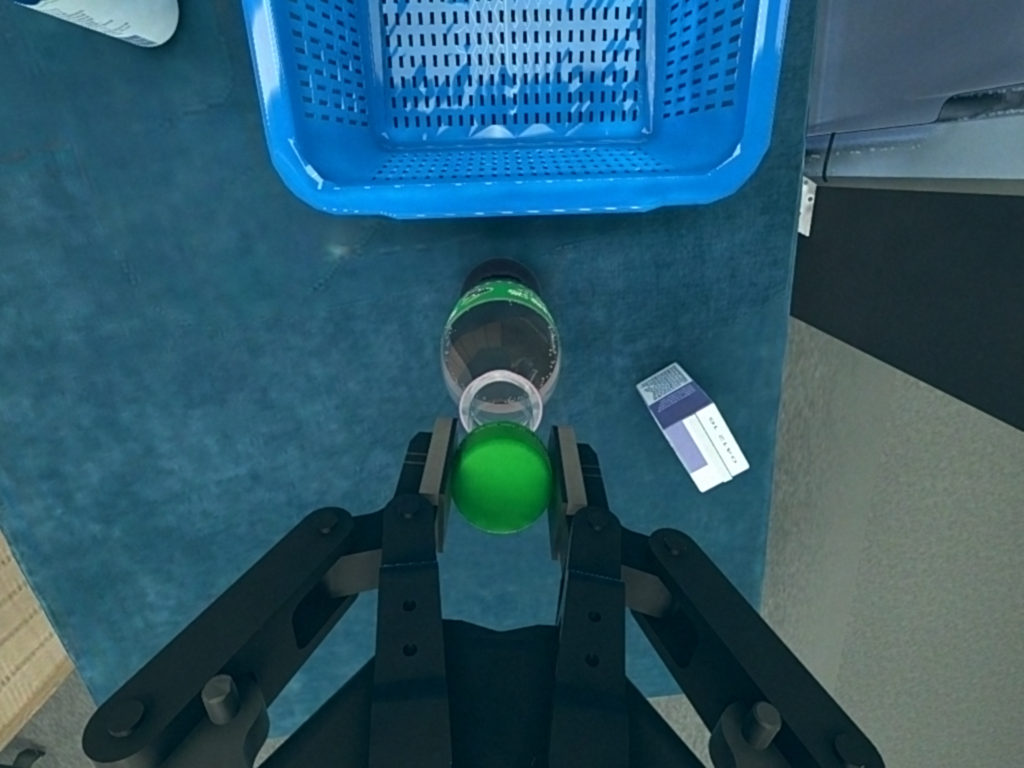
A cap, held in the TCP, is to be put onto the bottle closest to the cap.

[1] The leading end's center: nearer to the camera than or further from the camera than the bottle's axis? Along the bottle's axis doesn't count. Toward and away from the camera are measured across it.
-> nearer
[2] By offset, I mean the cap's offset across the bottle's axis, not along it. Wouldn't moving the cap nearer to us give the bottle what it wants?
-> No
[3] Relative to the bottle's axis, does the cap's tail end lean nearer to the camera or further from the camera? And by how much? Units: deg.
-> nearer, 9 degrees
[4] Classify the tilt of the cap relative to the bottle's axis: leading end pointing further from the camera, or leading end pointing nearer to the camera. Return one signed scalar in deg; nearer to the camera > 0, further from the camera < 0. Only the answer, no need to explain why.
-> -9
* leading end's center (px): (501, 466)
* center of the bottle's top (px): (500, 429)
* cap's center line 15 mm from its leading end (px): (501, 486)
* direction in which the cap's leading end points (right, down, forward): [-0.02, -0.23, 0.97]
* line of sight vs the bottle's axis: 27 degrees
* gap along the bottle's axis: 29.8 mm
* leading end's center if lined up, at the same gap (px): (500, 471)
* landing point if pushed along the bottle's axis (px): (501, 424)
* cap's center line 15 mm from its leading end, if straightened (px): (501, 493)
